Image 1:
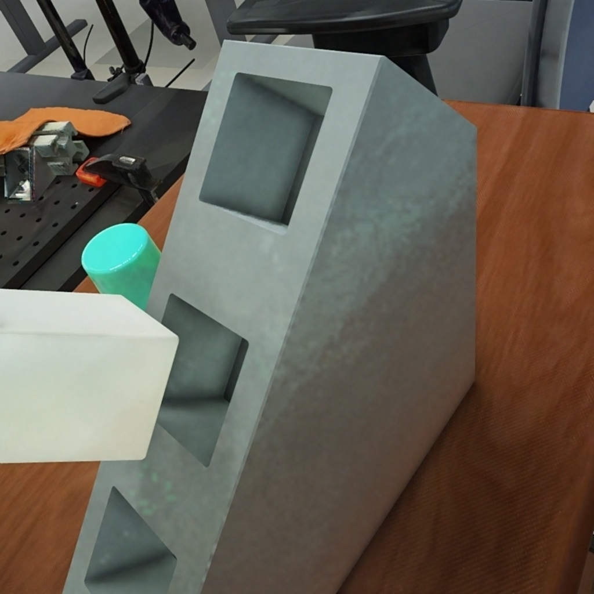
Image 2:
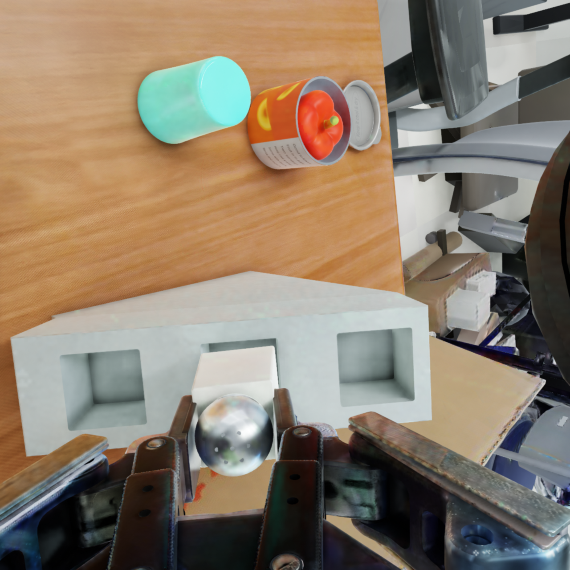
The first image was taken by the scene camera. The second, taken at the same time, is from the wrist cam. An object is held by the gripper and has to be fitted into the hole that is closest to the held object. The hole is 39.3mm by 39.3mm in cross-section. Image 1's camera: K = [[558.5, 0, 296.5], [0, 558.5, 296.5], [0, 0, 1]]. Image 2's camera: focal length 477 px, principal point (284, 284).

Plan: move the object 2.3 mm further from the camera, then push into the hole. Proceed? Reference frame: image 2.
Not yet. Tilt the object's rear end 4 degrees further from the camera, pivoting on its leading end. Then make that move, and slide it straight in.
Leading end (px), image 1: (132, 372)
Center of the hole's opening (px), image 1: (188, 375)
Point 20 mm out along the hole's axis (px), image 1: (129, 377)
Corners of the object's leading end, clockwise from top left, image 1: (121, 294), (181, 337), (145, 461), (92, 401)
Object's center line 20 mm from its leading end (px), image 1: (61, 371)
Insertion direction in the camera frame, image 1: [0.65, 0.08, 0.76]
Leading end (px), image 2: (241, 385)
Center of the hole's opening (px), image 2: (242, 378)
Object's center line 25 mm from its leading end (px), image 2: (239, 399)
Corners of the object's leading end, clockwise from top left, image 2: (200, 353), (274, 345), (281, 417), (208, 425)
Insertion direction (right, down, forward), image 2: [-0.06, -0.11, 0.99]
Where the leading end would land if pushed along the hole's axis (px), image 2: (242, 374)
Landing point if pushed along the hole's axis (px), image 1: (184, 371)
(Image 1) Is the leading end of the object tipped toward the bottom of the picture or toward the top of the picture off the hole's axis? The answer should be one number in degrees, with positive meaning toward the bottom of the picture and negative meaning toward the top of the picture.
2
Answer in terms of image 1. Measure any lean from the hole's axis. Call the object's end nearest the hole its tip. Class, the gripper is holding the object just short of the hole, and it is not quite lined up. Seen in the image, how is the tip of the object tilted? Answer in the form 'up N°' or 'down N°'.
down 2°
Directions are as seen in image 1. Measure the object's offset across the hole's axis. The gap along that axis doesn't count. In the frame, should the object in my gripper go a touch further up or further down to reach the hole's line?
down
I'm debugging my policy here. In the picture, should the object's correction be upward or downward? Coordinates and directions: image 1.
Downward
